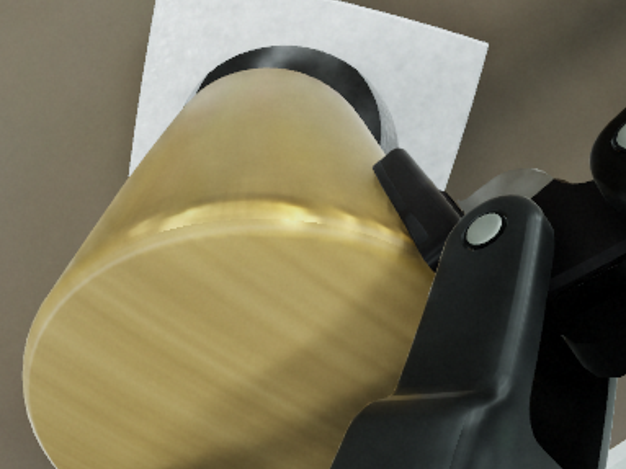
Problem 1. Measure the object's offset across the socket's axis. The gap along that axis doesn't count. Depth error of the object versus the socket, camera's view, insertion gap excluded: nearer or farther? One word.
farther

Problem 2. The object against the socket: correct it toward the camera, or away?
toward the camera

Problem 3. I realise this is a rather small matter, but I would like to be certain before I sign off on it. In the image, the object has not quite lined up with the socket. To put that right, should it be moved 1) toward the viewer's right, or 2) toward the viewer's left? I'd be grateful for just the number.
1

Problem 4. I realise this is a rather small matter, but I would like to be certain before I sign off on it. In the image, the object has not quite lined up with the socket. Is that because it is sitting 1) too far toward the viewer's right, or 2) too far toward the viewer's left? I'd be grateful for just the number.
2
